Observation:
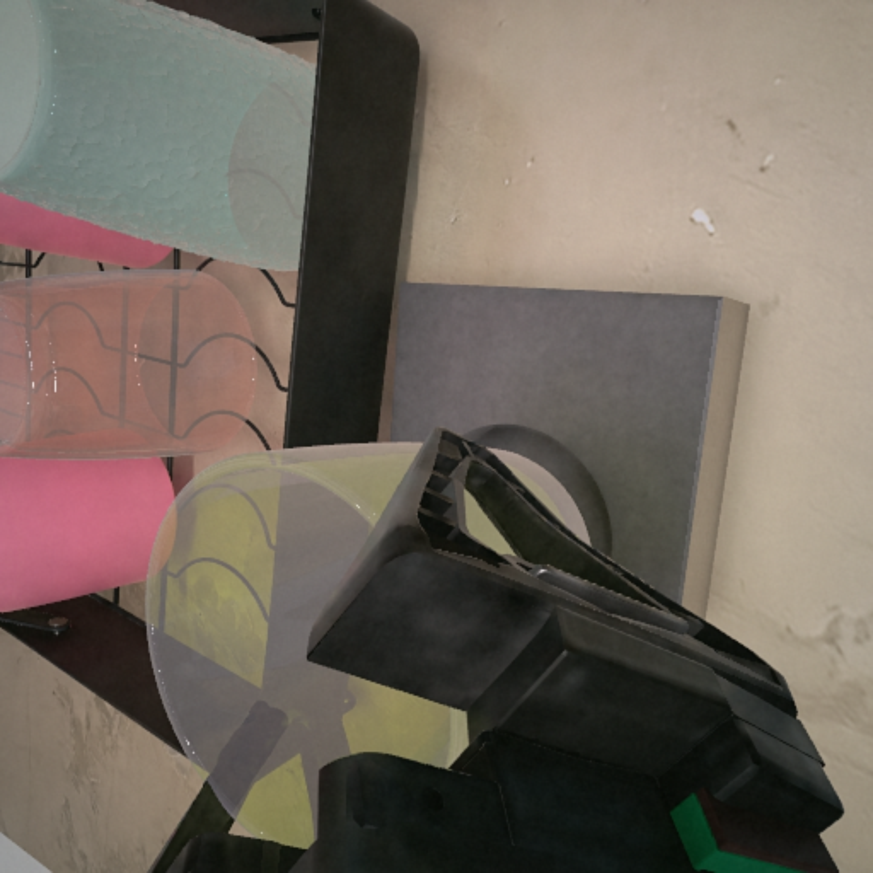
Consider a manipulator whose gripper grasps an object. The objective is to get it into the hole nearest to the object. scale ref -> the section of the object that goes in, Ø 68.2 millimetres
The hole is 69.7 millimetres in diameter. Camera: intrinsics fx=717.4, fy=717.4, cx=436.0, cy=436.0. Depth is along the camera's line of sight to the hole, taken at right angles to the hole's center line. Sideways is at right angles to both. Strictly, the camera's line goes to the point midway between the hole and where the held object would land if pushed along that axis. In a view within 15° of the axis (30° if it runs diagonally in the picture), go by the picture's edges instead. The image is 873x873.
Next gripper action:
Shift the object 3 mm up in the image and 4 mm away from the camera. Then guide it straight in.
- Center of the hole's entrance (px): (507, 530)
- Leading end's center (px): (497, 548)
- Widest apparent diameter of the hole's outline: 218 px
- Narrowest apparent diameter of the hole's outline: 186 px
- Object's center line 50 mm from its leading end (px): (400, 600)
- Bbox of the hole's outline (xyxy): [418, 424, 611, 636]
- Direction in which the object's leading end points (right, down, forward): [0.54, -0.12, 0.84]
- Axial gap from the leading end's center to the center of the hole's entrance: 17 mm
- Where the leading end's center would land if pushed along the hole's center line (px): (522, 535)
